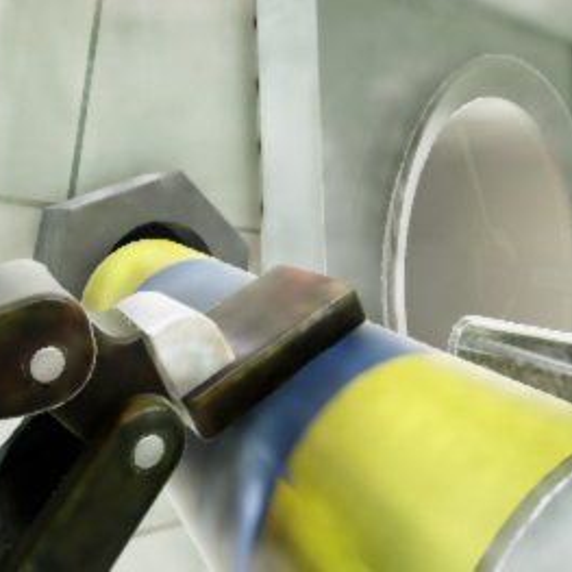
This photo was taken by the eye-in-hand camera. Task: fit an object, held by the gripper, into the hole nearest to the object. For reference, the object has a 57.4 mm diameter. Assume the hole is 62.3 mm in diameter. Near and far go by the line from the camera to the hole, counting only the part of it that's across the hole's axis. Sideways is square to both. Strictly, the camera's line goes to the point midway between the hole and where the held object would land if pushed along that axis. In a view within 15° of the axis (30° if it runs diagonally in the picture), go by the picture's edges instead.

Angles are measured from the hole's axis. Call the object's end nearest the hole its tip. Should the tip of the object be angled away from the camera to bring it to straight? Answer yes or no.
no
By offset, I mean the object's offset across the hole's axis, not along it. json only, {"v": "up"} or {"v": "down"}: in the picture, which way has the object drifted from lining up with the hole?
{"v": "down"}
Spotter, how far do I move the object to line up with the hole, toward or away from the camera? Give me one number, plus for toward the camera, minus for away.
-7.6 mm
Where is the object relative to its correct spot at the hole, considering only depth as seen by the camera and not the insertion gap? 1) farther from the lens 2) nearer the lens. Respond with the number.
2
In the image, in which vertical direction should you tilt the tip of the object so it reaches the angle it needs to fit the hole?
Down
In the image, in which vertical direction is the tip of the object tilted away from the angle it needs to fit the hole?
Up
